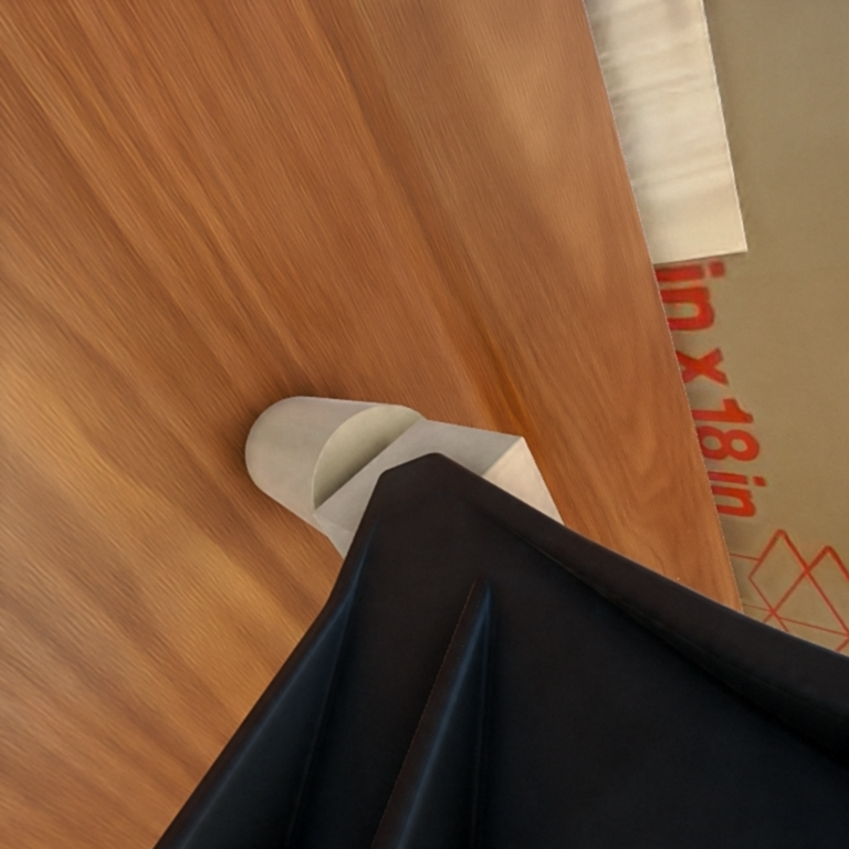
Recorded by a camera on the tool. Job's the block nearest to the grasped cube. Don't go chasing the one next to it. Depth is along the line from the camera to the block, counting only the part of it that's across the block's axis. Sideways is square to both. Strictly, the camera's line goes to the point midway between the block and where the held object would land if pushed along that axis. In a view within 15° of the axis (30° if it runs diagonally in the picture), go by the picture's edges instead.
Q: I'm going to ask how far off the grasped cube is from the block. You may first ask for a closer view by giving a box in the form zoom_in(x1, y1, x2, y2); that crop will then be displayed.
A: zoom_in(250, 330, 560, 640)
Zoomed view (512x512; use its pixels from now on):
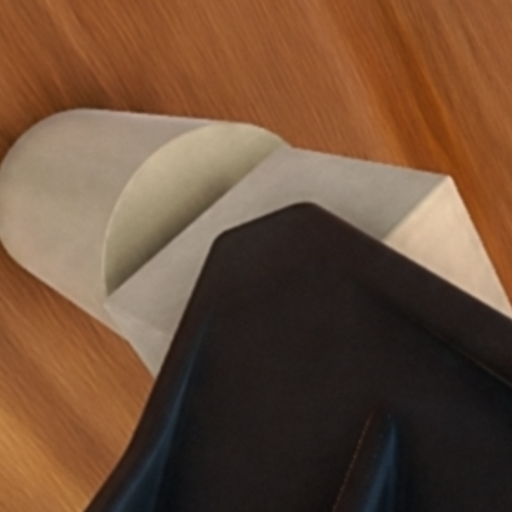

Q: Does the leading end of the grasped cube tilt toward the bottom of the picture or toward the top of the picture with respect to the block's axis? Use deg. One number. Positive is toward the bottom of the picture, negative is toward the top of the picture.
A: 5

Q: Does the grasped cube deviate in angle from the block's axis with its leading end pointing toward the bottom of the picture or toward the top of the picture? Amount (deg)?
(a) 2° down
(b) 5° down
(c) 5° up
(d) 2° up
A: b

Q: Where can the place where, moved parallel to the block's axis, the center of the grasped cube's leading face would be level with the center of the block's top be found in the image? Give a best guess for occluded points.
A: (221, 293)

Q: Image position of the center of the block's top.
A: (221, 247)

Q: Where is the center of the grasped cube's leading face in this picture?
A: (253, 313)

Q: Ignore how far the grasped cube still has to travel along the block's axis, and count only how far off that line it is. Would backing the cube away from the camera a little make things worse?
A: Yes

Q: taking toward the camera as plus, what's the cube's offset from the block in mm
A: -4 mm

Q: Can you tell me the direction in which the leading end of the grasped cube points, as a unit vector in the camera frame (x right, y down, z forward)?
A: [-0.60, -0.13, 0.79]

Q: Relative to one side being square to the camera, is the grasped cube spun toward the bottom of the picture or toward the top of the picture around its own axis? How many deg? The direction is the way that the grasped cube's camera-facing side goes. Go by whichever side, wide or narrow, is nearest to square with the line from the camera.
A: 28° up
